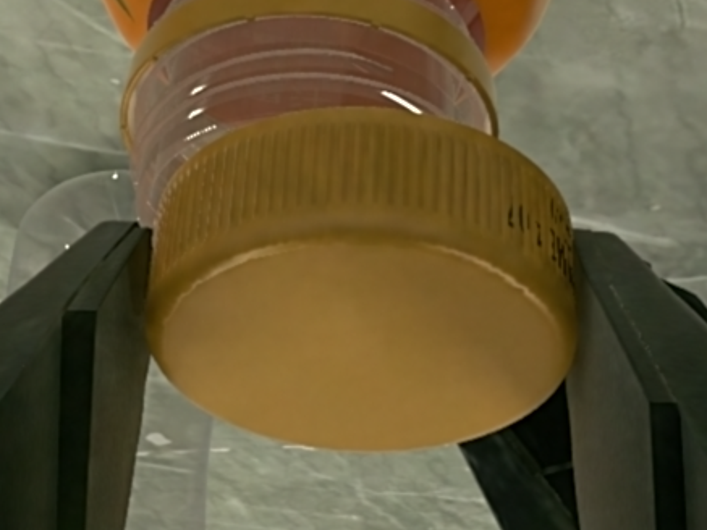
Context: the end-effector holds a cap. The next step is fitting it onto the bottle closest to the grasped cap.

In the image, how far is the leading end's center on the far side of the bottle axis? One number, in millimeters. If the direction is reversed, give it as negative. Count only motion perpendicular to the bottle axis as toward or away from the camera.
-4.1
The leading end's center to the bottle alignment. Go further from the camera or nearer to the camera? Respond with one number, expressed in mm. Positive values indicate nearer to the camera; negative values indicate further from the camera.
-4.1
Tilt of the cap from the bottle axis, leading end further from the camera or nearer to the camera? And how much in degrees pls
further, 1°
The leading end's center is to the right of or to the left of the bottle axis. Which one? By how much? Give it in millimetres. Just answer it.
right, 6.1 mm
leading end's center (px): [363, 237]
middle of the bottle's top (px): [303, 219]
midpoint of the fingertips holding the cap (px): [364, 219]
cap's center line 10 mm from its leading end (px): [360, 328]
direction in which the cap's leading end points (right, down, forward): [0.04, -0.69, 0.72]
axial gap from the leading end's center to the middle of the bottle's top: 4.5 mm
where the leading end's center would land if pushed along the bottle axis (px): [365, 198]
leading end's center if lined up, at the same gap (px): [300, 257]
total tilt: 1°
